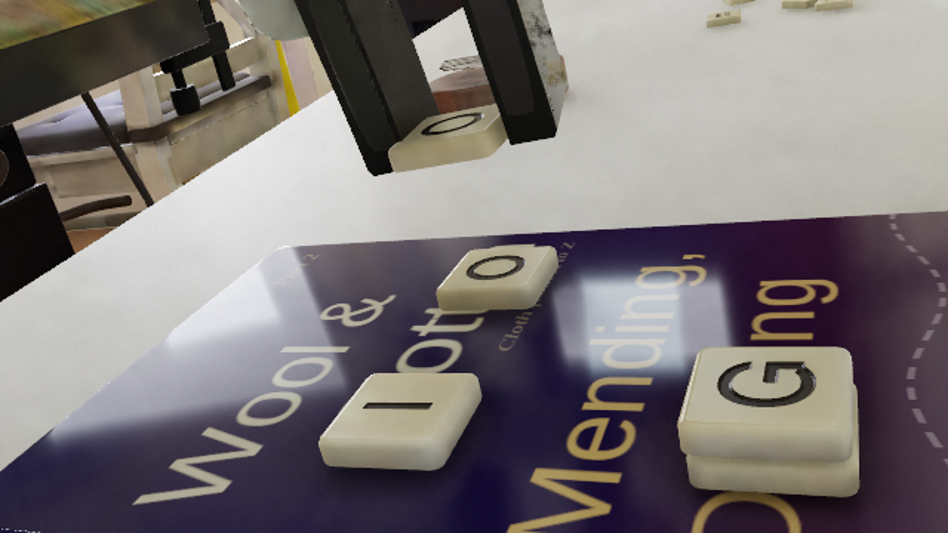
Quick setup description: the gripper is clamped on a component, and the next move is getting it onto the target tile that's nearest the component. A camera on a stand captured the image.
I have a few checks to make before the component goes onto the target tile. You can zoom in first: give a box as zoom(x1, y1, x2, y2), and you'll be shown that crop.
zoom(350, 40, 620, 310)
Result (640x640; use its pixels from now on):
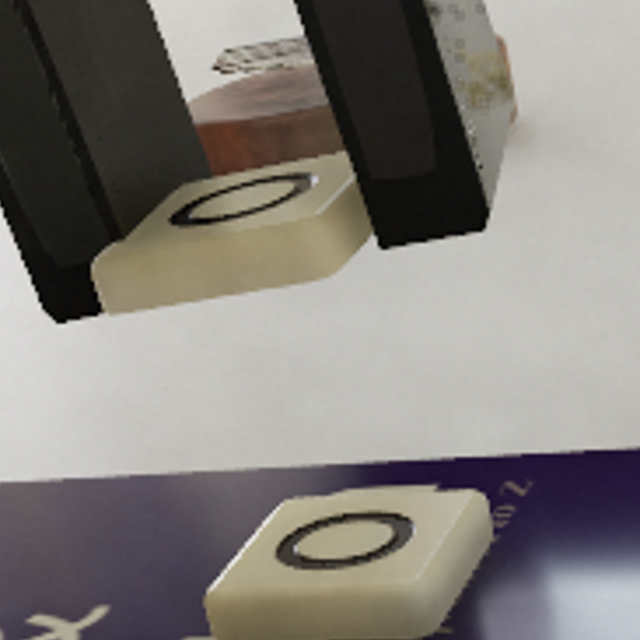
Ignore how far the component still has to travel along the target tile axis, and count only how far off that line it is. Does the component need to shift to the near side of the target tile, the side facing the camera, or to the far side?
far
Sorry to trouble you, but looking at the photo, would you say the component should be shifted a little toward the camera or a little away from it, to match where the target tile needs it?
away
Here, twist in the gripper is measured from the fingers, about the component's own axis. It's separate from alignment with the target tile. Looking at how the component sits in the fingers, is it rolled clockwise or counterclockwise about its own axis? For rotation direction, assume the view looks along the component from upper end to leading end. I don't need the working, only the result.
clockwise
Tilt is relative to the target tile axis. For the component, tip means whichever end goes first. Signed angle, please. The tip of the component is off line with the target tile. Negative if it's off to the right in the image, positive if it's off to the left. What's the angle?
-4°
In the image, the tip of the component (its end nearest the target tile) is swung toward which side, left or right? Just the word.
right
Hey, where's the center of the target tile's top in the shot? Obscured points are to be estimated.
(346, 539)
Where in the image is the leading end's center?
(259, 254)
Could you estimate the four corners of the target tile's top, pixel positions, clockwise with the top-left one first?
(279, 494), (492, 484), (422, 590), (193, 597)
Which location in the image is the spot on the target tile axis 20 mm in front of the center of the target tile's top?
(295, 306)
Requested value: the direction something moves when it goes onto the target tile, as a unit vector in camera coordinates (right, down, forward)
[0.21, 0.90, 0.38]
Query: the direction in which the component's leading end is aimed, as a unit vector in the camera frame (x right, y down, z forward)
[0.28, 0.89, 0.37]
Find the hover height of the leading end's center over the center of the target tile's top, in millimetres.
25.3
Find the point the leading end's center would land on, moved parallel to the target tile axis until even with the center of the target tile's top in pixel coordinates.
(326, 556)
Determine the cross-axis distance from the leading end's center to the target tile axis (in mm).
3.2
